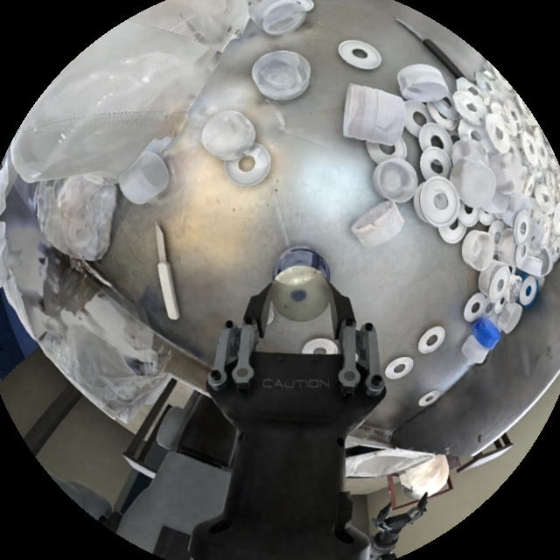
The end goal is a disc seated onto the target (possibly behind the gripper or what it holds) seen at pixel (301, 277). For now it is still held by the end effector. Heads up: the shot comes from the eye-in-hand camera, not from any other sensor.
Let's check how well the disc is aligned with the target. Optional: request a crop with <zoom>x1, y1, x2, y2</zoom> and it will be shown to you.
<zoom>240, 190, 380, 330</zoom>
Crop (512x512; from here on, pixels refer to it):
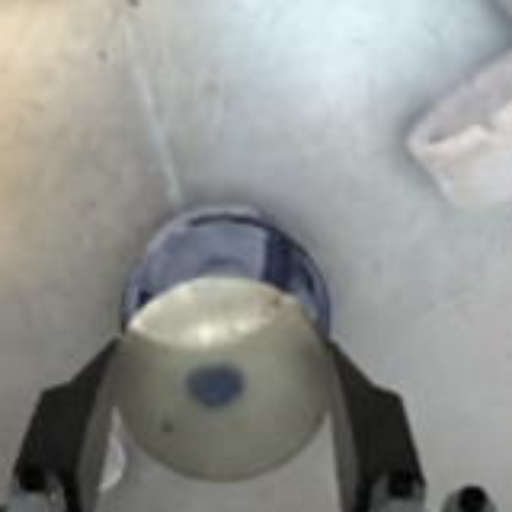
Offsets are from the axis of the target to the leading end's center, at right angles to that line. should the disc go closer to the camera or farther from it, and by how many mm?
closer to the camera, 6.0 mm
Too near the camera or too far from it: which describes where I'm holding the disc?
Too far from it.
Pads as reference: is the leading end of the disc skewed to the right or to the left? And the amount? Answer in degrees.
Unclear from this view: somewhere between 36° left and 28° right. I'd look again from closer, or from another side.
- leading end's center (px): (222, 382)
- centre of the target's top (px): (225, 322)
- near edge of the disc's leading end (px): (224, 274)
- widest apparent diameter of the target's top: 212 px
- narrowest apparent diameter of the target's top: 197 px
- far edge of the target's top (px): (223, 417)
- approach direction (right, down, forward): [0.10, -0.36, 0.93]
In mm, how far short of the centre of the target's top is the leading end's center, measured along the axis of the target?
Unclear at this size: about 23 to 46 mm. A closer look would settle it.
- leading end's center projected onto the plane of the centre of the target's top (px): (223, 341)
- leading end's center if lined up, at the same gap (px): (224, 361)
